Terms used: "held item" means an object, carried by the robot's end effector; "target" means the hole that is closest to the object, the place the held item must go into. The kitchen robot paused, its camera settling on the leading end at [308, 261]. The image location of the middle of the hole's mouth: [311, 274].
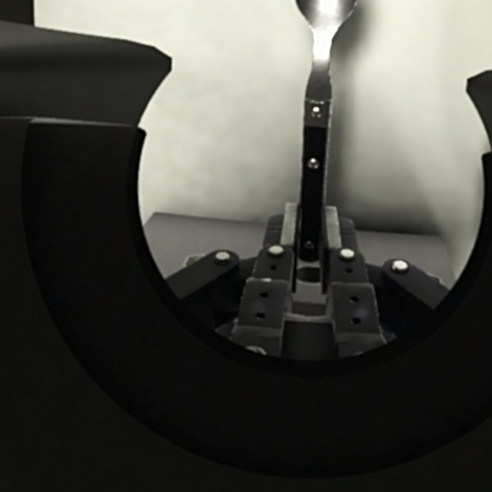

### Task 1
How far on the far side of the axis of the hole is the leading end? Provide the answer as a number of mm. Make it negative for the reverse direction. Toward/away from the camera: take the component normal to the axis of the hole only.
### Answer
-2.3
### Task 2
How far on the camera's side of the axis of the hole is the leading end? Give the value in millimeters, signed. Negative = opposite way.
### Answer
2.3
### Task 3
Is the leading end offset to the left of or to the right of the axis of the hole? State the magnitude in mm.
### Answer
1.8 mm left
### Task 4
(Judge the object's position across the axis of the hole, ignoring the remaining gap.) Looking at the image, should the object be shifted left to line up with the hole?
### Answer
No
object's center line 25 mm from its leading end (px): [311, 216]
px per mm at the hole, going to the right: 2.0
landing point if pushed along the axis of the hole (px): [308, 277]
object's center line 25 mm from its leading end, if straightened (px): [311, 216]
